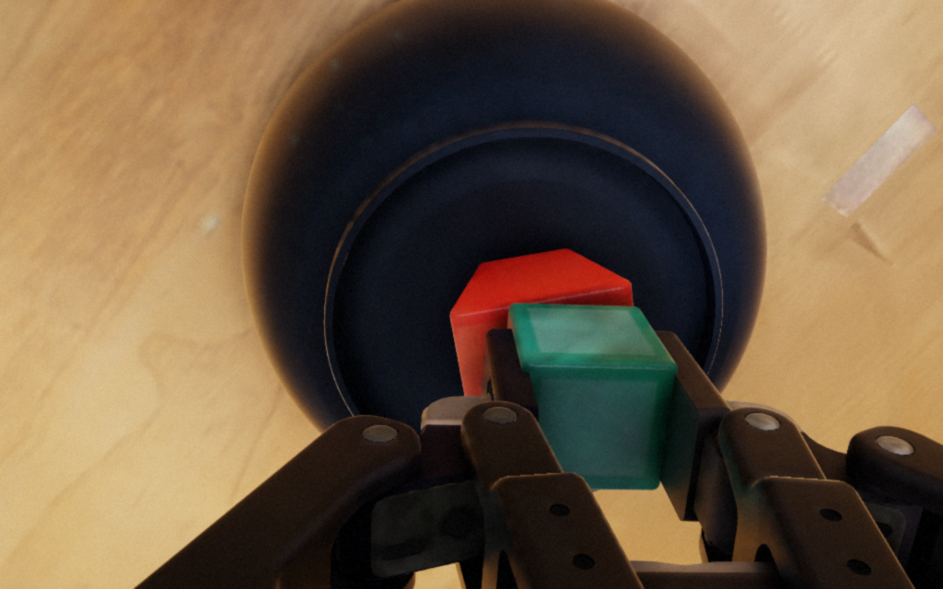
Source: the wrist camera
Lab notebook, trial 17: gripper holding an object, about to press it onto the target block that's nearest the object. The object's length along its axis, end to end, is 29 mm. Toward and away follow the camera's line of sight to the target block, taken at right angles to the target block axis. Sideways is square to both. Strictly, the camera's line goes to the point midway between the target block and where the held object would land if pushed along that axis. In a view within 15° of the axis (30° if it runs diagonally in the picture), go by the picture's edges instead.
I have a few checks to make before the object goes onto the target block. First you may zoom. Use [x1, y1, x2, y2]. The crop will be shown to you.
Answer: [330, 140, 710, 520]
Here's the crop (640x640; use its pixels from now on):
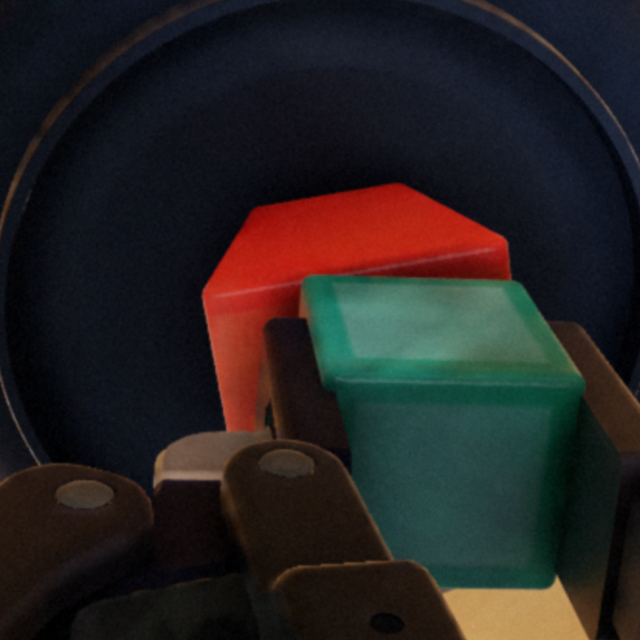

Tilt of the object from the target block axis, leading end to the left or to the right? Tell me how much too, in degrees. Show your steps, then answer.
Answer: Leading end at (402, 372)
20 mm back along its center line: (430, 446)
If it were straight, that would be at (432, 446)
The difference has a component of 2.1 px to the left
At about 8.62 px/mm, that's 2.1 / 8.62 = 0.2 mm
Its tail end leans asin(0.2 / 20) = 1° that way, so its leading end points to the right
Answer: 1 degree right

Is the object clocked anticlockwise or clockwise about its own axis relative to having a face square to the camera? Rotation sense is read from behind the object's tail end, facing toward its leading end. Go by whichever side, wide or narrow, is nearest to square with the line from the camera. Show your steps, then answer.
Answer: Across its leading end, its midline runs from (293, 369) to (510, 375)
Square to the camera, that would run from (300, 409) to (506, 334)
So it's rolled about 24° clockwise
Answer: Clockwise

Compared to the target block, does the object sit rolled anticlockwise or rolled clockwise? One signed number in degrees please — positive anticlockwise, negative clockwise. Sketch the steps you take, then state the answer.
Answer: Across its leading end, its midline runs from (293, 369) to (510, 375)
Matched to the target block, that would run from (294, 390) to (511, 354)
So it's rolled about 12° clockwise
Answer: -12

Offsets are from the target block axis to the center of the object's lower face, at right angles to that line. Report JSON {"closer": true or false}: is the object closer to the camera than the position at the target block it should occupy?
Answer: {"closer": true}

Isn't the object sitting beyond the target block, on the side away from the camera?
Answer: No

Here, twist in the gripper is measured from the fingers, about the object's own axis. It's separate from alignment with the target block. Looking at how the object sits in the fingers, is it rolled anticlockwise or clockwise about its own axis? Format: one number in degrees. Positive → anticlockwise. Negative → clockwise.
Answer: 1

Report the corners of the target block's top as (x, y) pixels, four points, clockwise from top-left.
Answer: (201, 291), (509, 238), (533, 495), (248, 544)

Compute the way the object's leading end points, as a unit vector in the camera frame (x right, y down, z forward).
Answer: [-0.05, -0.35, 0.93]

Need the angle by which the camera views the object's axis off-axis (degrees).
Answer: 27

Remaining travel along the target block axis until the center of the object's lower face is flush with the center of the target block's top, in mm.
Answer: 2.1 mm

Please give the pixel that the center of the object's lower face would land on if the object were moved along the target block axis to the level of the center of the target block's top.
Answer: (400, 365)

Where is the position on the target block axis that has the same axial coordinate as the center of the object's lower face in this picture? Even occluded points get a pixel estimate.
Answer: (376, 404)
